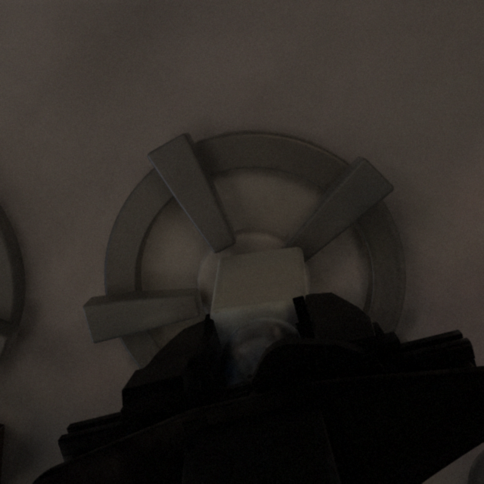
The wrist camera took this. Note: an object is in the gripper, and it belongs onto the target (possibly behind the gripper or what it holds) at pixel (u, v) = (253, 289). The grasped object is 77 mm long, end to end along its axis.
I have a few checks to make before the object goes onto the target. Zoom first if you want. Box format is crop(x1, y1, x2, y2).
crop(150, 170, 370, 390)
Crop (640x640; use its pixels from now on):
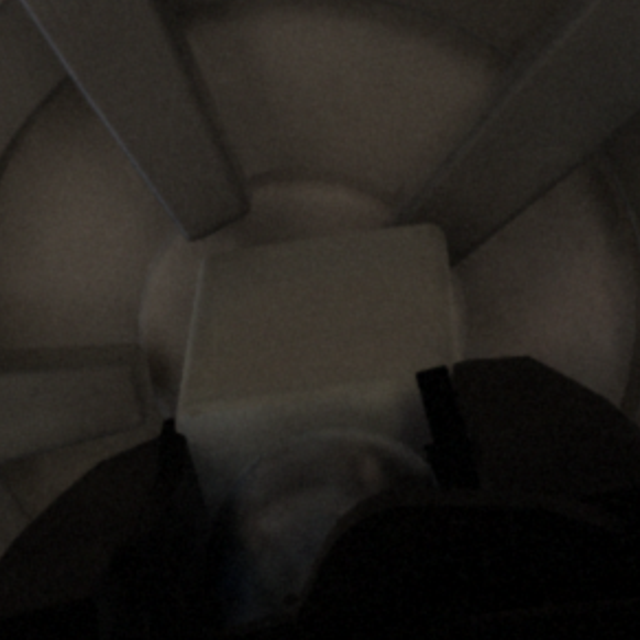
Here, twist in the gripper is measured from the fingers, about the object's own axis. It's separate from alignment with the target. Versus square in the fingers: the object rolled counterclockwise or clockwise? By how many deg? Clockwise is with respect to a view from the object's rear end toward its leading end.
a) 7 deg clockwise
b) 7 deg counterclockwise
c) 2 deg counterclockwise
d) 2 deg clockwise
a
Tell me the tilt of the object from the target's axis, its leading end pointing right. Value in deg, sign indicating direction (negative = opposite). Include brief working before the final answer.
Leading end at [337, 353]
50 mm back along its center line: [332, 505]
If it were straight, that would be at [337, 508]
The difference has a component of 4.9 px left
At about 9.4 px/mm, that's 4.9 / 9.4 = 0.5 mm
Its rear end leans asin(0.5 / 50) = 1° that way, so its leading end points right
So: 1
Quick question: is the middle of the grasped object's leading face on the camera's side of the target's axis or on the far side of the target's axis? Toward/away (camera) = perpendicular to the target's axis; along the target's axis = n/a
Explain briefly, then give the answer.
Leading end at [337, 353], target at [300, 348]
Gap along the axis ≈ 12.5 mm
Pushed straight on, it lands at [337, 324]
Its miss has a component of 24.8 px towards the camera
Scale that way ≈ 6.53 px/mm
Offset = 24.8 / 6.53 = 3.8 mm
So: camera's side
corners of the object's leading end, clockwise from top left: [197, 253], [443, 219], [473, 451], [236, 480]
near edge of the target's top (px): [304, 229]
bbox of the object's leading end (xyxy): [197, 219, 473, 480]
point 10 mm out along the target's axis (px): [299, 371]
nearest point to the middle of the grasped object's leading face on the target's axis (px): [298, 378]
